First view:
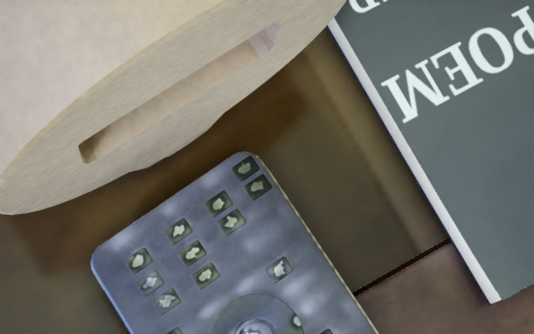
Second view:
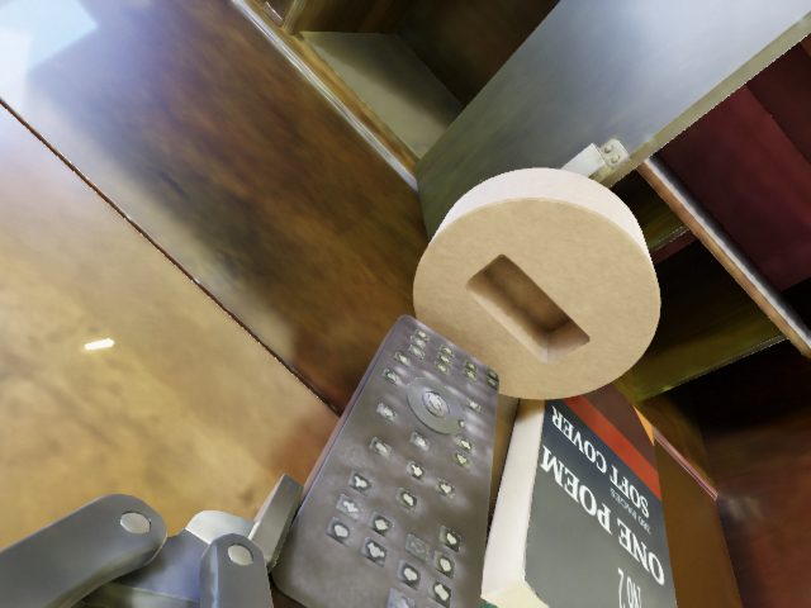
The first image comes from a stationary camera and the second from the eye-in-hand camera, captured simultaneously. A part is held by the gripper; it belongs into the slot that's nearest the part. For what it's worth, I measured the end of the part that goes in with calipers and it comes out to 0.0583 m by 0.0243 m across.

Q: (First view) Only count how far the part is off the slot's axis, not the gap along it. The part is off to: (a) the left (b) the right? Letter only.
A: a
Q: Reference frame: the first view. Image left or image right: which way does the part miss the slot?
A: Image left
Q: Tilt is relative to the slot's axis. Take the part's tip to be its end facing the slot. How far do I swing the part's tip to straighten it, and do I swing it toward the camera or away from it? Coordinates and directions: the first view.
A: 7°, toward the camera
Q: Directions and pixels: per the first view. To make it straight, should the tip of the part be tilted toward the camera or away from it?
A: The tip should be tilted 7° toward the camera.
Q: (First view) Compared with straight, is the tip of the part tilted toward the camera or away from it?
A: The tip is tilted 7° away from the camera.
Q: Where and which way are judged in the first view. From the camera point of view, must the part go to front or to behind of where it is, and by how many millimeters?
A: To front, 39.7 mm
